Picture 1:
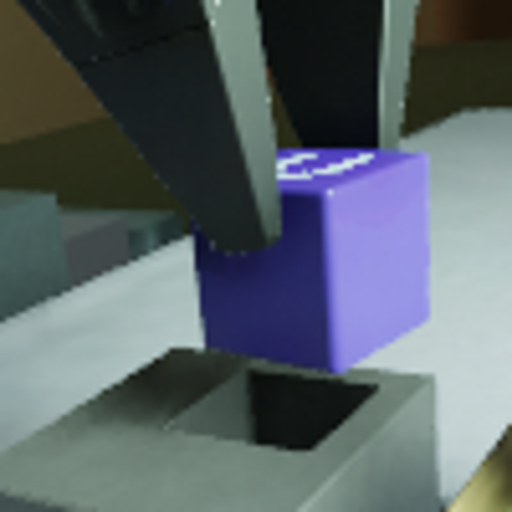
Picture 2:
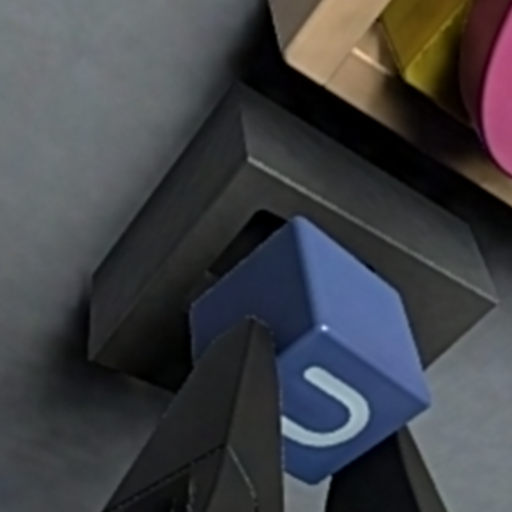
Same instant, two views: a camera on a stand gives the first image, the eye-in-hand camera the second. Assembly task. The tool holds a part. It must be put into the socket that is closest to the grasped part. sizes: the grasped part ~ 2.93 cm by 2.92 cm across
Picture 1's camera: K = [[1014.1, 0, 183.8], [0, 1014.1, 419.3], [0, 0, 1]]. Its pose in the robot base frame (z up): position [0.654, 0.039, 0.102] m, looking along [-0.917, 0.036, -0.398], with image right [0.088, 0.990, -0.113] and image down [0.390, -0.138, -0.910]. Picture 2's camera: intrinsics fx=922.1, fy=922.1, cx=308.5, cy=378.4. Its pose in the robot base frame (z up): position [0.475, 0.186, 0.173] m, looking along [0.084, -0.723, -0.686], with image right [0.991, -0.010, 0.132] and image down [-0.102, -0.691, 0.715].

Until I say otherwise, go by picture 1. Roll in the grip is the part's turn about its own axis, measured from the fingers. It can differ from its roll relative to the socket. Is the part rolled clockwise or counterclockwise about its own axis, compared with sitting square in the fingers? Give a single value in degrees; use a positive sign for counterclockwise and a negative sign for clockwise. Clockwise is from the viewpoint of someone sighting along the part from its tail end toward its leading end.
-1
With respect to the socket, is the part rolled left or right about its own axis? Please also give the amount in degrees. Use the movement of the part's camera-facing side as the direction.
left, 9°
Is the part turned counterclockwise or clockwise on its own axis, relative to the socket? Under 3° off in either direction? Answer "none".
clockwise
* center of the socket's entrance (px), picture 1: (273, 406)
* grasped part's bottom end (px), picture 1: (316, 335)
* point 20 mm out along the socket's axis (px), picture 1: (264, 301)
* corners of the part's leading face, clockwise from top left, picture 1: (199, 350), (299, 301), (434, 321), (338, 378)
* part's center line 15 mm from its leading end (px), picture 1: (311, 252)
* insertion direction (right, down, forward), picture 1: [0.11, 0.91, 0.40]
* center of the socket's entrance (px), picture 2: (277, 289)
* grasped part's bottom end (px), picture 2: (295, 300)
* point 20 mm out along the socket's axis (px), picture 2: (288, 357)
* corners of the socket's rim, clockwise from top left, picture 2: (260, 206), (378, 271), (291, 360), (175, 308)
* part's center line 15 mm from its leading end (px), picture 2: (305, 355)
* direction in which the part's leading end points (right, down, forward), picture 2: [-0.14, -0.71, 0.69]
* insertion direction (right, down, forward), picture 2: [-0.13, -0.72, 0.69]
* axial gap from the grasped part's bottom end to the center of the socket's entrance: 13 mm
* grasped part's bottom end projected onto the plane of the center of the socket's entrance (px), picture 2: (287, 256)
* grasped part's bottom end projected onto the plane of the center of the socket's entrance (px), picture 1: (321, 405)
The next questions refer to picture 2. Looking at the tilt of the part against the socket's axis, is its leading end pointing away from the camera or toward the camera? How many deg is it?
0°
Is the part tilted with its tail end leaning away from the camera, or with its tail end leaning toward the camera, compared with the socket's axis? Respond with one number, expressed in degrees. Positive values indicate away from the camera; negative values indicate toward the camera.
0
